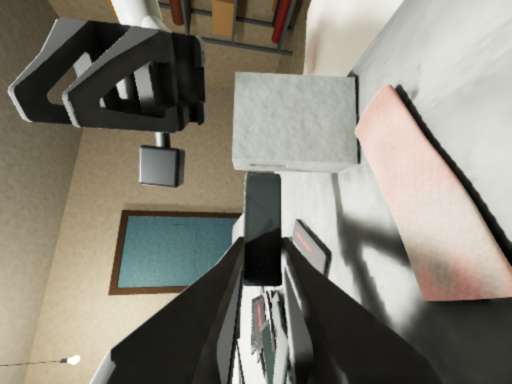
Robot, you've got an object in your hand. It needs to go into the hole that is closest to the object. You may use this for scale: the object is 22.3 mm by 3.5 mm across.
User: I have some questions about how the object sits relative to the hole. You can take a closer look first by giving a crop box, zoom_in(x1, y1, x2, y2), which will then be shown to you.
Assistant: zoom_in(190, 120, 370, 300)
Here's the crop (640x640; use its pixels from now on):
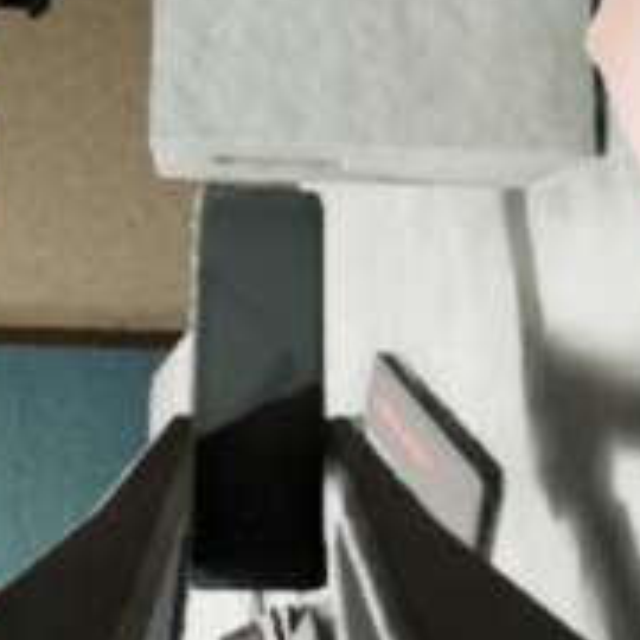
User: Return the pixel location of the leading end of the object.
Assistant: (259, 189)
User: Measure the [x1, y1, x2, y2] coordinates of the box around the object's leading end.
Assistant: [198, 183, 319, 194]
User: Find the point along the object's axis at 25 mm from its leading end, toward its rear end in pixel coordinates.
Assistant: (257, 328)
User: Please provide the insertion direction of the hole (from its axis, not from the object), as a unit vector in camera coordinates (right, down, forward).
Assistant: [0.02, -0.99, 0.11]
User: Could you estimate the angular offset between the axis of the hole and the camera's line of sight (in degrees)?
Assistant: 76
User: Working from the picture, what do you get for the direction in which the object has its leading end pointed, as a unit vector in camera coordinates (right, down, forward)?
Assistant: [0.02, -0.96, 0.29]
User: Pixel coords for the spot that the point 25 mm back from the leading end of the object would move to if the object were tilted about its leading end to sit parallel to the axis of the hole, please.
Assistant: (256, 331)
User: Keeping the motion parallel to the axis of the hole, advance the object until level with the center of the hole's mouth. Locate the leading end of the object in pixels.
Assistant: (260, 165)
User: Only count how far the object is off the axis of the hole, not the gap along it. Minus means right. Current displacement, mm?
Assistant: 3.6 mm
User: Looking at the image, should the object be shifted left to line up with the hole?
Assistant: No
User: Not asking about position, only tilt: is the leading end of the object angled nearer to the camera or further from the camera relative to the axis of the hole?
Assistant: Further
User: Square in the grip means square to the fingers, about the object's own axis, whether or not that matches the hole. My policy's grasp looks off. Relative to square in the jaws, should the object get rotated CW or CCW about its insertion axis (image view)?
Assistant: CCW
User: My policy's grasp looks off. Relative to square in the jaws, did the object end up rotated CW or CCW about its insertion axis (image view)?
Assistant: CW
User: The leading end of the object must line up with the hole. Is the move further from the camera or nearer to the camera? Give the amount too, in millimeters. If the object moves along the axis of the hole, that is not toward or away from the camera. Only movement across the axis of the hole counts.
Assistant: Hard to tell from this view: somewhere between 8.0 mm nearer and 3.0 mm further. A closer look or another angle would help.
